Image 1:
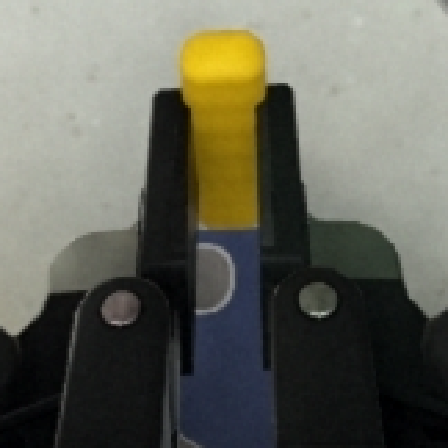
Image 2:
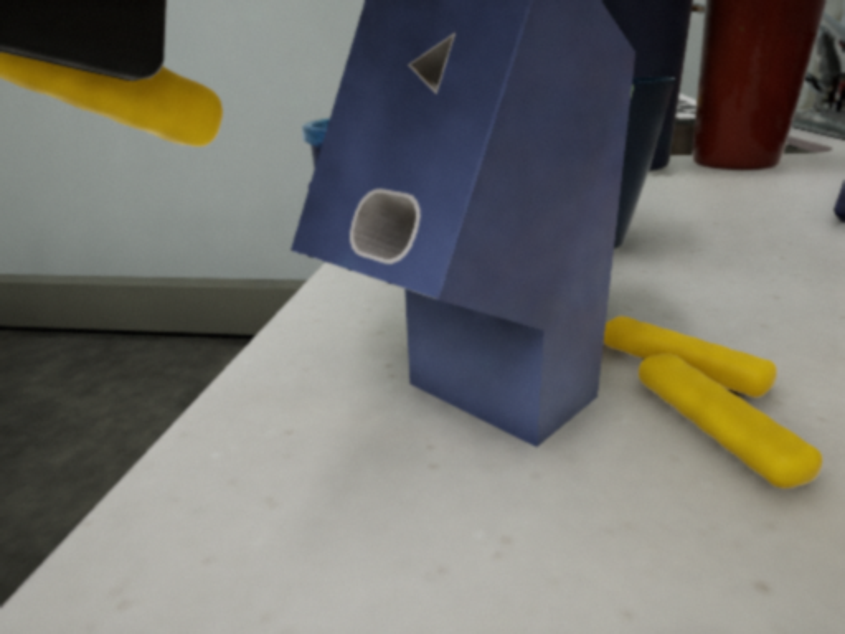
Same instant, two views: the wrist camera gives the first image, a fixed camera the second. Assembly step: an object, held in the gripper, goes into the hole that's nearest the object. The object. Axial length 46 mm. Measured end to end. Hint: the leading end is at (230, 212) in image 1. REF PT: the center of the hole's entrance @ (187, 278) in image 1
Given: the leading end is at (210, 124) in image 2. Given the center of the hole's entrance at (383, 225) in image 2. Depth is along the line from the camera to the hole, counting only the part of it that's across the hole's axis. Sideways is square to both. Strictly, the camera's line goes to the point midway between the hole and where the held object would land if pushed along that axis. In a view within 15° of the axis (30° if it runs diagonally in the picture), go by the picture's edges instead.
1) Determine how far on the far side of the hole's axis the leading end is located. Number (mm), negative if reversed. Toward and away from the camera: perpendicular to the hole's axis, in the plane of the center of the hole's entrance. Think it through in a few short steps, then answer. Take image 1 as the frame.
Image 1: leading end at (230, 212), hole at (187, 278)
Image 2: leading end at (210, 124), hole at (383, 225)
Let g be the gap along the axis, d the offset away from image 1's camera, and s the offset to the right in image 1
s ≈ 9.1 mm
In image 1 it looks 9.7 mm out along the axis: 0.46 g + 0.89 d - 0.04 s = 9.7
In image 2 it looks 32.5 mm out along the axis: 0.74 g - 0.12 d + 0.67 s = 32.5
Solving: g = 34.6 mm, d = -6.6 mm
Final answer: -6.6
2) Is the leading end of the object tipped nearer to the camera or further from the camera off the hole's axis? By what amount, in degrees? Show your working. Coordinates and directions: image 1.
If it were straight, the object would be seen about 30° from end-on
It's seen about 32° from end-on
Its rear end leans 32 - 30 = 2° further from the camera, so its leading end points nearer to the camera
Final answer: 2° nearer
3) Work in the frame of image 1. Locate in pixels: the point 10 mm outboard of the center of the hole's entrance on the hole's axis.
(185, 253)
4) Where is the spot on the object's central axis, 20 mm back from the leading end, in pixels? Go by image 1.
(227, 145)
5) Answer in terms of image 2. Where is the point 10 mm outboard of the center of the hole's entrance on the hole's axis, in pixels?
(346, 210)
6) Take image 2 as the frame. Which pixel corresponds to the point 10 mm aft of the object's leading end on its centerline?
(149, 99)
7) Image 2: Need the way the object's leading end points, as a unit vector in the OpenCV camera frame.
[0.64, 0.12, 0.76]
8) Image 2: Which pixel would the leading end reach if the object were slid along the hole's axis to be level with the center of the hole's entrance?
(361, 192)
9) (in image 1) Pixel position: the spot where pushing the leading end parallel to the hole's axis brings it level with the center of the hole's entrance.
(235, 306)
